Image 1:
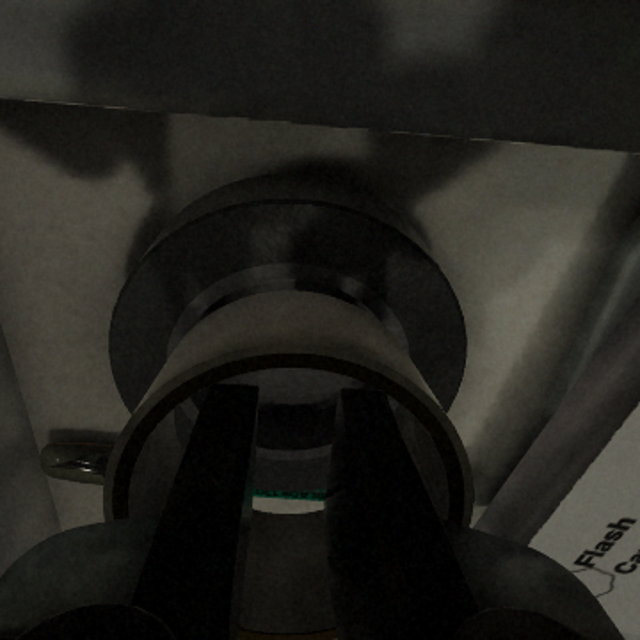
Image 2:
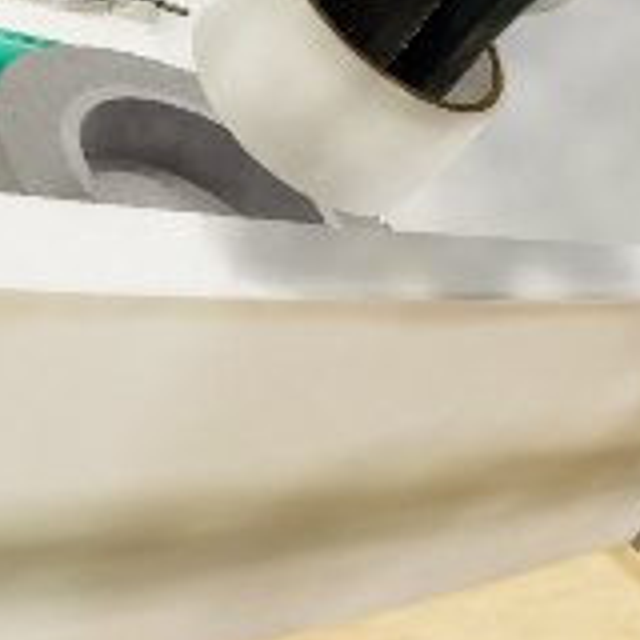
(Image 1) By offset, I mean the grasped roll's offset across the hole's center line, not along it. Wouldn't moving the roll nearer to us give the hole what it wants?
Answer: No

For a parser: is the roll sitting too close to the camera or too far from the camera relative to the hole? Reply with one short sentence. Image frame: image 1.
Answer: It is too close to the camera.

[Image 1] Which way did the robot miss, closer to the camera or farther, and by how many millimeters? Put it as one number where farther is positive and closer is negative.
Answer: -11 mm

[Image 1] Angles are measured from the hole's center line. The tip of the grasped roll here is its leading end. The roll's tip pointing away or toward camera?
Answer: away

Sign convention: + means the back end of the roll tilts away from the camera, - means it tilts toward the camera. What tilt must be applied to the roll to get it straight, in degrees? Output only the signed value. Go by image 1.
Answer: +13
